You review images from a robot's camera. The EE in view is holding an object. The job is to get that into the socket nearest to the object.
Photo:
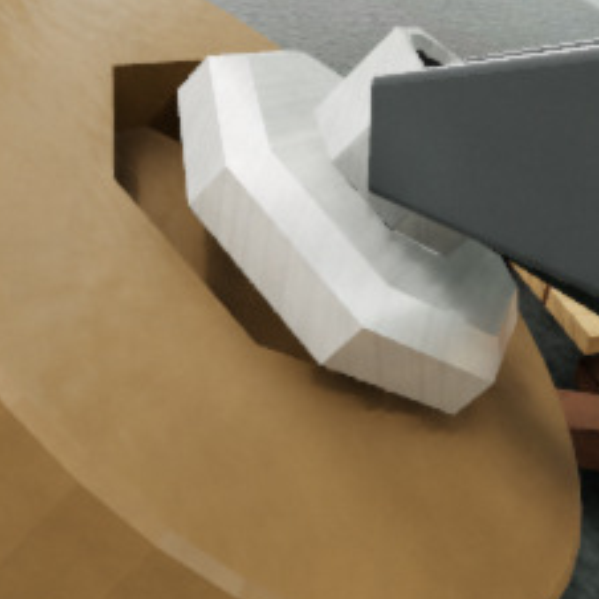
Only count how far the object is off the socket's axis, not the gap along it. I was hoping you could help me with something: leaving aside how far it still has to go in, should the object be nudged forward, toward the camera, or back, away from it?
back

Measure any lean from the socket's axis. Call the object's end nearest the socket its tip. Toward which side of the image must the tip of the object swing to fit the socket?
Right

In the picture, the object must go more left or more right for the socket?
More left
